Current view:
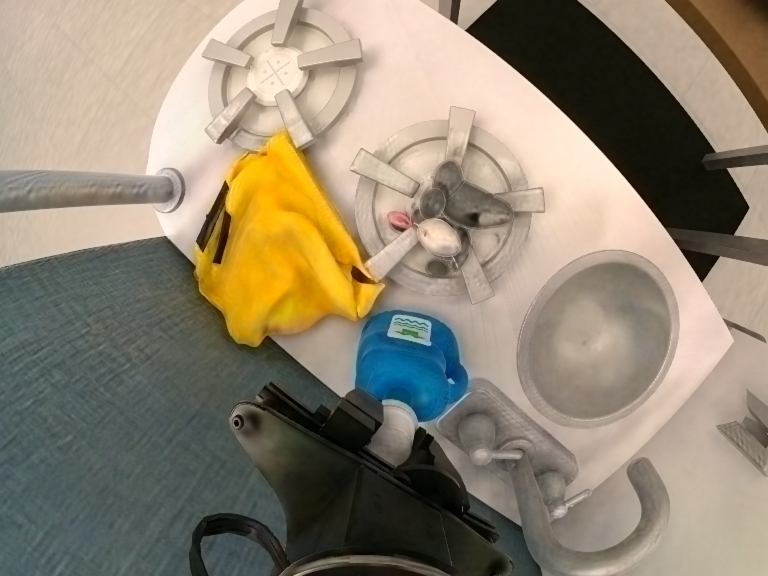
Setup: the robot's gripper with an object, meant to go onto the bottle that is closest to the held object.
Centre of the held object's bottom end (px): (390, 424)
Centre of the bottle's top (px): (396, 411)
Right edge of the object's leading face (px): (417, 428)
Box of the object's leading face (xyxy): [363, 398, 417, 447]
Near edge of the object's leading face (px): (394, 399)
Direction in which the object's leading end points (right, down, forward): [0.06, -0.05, 1.00]
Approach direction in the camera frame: [0.12, -0.19, 0.97]
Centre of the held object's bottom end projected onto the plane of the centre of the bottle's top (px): (393, 405)
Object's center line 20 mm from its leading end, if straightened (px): (385, 449)
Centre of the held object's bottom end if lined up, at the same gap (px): (392, 430)
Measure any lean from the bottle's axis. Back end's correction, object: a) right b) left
b
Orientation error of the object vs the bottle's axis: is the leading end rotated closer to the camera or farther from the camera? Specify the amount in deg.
Farther, 9°
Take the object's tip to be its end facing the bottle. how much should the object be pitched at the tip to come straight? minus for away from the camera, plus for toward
+9°
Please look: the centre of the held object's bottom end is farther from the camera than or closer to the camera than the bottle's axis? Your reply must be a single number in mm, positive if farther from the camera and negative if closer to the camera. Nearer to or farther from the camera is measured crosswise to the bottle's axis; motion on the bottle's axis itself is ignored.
-3.1
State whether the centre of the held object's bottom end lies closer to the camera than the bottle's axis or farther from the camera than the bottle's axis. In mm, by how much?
Closer, 3.1 mm
